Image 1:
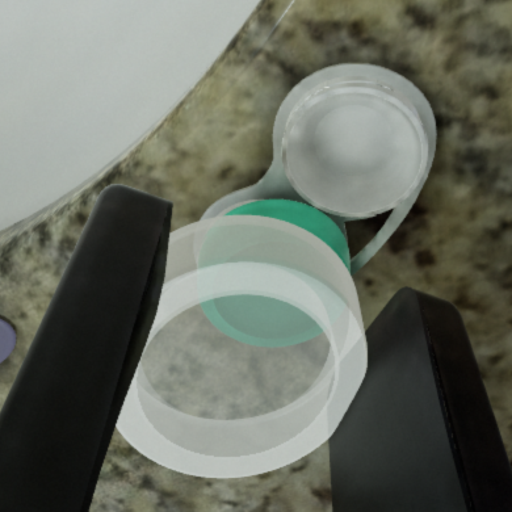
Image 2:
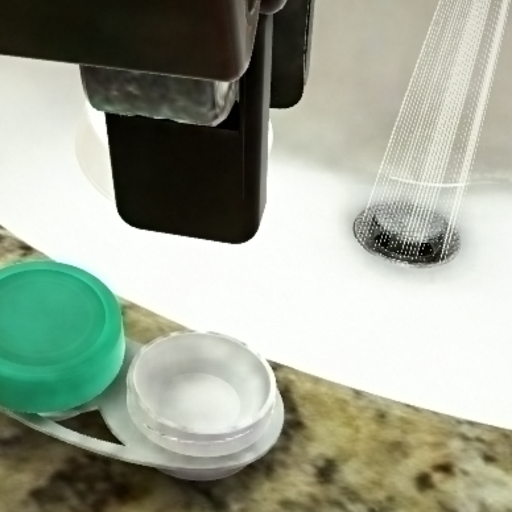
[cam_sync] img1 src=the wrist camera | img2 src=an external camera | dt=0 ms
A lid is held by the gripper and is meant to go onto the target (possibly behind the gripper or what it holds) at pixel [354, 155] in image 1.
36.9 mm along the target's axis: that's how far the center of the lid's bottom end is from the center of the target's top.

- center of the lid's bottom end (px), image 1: (236, 325)
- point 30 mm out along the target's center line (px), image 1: (358, 259)
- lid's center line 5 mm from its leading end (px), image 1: (237, 354)
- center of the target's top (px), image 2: (202, 378)
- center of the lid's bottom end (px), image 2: (170, 156)
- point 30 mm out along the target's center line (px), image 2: (220, 244)
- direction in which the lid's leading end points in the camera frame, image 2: [-0.17, 0.57, 0.80]
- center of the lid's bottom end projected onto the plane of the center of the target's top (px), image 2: (156, 325)
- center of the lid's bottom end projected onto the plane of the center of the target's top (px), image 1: (271, 179)
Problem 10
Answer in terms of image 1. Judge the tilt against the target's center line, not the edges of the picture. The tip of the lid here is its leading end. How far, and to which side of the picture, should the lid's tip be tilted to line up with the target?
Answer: 10.9° to the right
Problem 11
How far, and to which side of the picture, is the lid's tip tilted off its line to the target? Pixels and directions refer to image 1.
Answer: 10.9° to the left
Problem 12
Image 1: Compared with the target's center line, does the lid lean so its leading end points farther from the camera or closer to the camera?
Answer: farther
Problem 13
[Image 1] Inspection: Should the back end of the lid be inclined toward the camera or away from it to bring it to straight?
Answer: The back end should be inclined 5.9° away from the camera.
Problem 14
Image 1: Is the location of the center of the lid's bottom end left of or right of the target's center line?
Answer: left
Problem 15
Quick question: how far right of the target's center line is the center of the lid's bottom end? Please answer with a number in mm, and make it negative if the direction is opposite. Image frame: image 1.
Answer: -14.9
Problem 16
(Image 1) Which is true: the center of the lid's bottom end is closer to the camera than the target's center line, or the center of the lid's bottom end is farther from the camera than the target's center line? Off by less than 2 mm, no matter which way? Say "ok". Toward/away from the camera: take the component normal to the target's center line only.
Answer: farther
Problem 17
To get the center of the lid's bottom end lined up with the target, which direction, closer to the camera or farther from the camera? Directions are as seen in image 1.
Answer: closer
